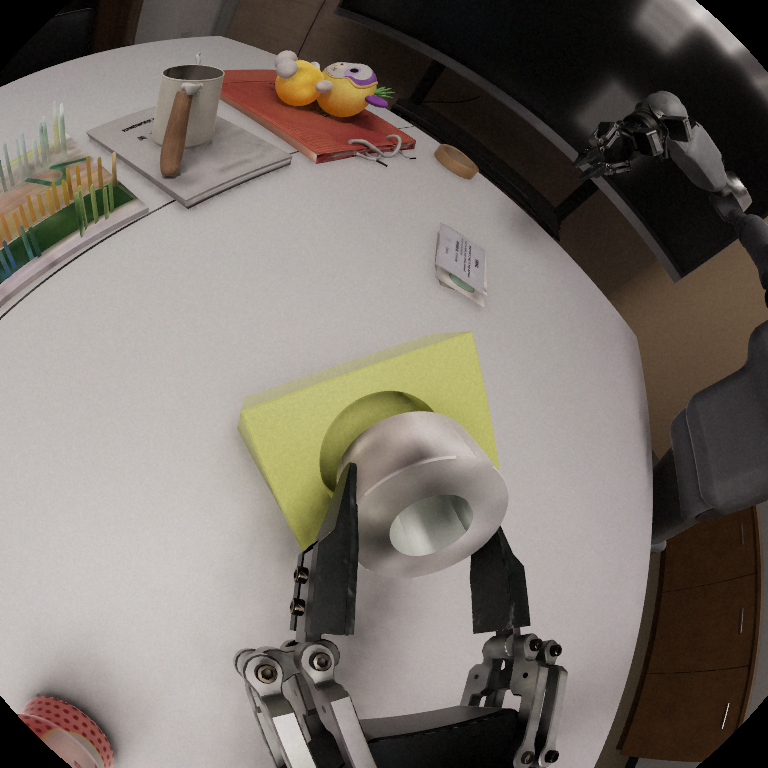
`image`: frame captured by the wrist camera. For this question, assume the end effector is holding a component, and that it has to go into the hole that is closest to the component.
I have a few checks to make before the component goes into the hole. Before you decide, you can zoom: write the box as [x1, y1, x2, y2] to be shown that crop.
[280, 330, 520, 570]
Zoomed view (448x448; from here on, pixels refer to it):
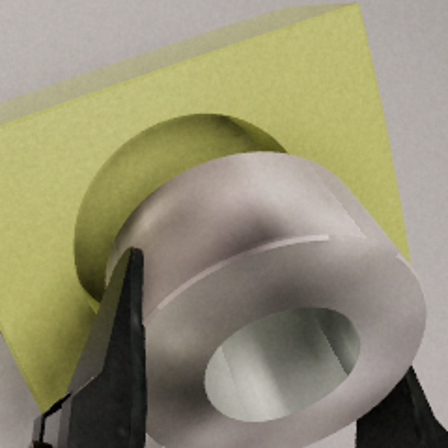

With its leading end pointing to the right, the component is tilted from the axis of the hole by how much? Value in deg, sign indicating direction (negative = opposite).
8

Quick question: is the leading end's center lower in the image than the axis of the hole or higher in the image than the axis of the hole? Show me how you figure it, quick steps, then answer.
Leading end at (240, 270), hole at (199, 239)
Gap along the axis ≈ 15.4 mm
Pushed straight in, it lands at (214, 249)
Its miss has a component of 12.3 px toward the bottom of the picture
Scale that way ≈ 3.71 px/mm
Offset = 12.3 / 3.71 = 3.3 mm
So: Lower

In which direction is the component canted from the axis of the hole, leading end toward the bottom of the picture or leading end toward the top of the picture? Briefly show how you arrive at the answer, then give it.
Leading end at (240, 270)
30 mm back along its center line: (280, 359)
If it were straight, that would be at (305, 320)
The difference has a component of 37.3 px toward the bottom of the picture
At about 4.45 px/mm, that's 37.3 / 4.45 = 8.4 mm
Its back end leans asin(8.4 / 30) = 16° that way, so its leading end points toward the top of the picture
So: Up

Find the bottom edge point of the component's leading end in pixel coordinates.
(228, 363)

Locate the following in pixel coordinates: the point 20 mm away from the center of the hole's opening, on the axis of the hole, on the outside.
(232, 265)

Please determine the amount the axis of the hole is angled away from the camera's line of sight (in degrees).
28

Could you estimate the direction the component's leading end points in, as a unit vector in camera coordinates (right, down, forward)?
[-0.21, -0.38, 0.90]

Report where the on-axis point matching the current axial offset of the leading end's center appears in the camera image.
(224, 259)
